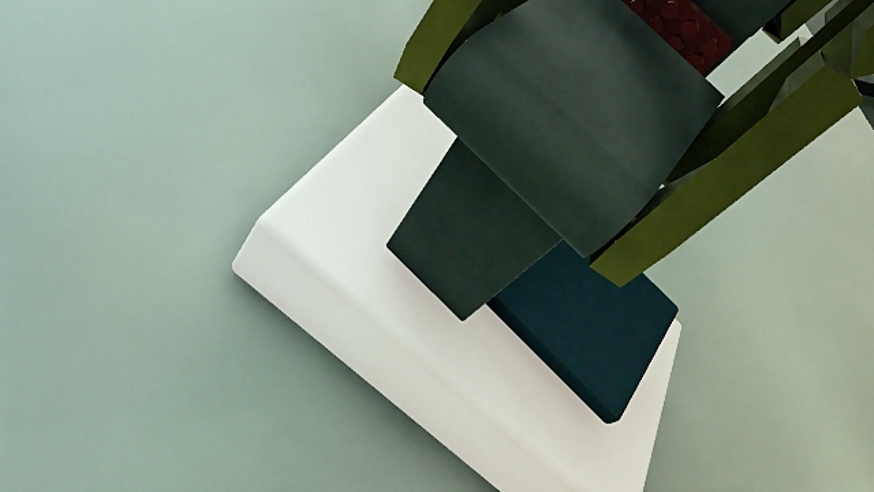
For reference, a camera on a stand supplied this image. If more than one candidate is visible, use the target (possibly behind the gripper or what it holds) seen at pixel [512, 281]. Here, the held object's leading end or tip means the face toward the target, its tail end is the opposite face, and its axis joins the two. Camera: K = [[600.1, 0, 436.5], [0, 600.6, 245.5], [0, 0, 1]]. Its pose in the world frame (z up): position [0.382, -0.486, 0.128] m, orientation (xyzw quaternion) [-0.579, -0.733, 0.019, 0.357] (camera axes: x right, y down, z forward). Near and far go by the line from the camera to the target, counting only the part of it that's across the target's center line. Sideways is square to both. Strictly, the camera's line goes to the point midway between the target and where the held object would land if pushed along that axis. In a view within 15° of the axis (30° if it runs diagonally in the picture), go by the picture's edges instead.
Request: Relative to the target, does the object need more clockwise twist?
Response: No.
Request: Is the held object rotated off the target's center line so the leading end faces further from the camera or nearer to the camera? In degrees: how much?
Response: Further, 4°
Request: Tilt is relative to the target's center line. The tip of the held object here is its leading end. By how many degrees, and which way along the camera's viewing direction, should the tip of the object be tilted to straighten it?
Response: 4° toward the camera
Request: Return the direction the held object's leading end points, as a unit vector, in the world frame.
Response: [-0.01, 0.10, -1.00]
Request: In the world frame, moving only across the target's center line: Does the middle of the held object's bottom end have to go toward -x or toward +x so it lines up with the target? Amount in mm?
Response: +x, 0.9 mm
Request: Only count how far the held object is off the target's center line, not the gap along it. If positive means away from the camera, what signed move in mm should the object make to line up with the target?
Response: -4.2 mm
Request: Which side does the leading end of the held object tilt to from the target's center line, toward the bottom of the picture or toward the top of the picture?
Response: Down
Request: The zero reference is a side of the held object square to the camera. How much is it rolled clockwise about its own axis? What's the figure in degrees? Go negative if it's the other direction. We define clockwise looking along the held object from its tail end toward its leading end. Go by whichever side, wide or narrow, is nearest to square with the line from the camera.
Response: -10
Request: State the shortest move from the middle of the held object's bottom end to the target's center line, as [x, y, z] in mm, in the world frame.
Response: [0.9, -5.0, 0.0]
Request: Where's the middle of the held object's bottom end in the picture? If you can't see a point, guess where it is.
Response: [545, 274]
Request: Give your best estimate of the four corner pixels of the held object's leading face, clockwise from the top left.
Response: [403, 225], [496, 146], [668, 315], [605, 428]
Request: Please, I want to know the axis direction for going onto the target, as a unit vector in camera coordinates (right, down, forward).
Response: [-0.50, 0.44, 0.74]
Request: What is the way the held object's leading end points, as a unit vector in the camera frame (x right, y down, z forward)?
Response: [-0.41, 0.46, 0.78]
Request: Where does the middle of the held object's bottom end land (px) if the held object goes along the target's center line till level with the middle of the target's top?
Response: [528, 284]
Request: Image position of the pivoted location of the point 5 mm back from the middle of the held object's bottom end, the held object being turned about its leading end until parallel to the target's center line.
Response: [559, 265]
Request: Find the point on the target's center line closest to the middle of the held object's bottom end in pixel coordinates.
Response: [529, 270]
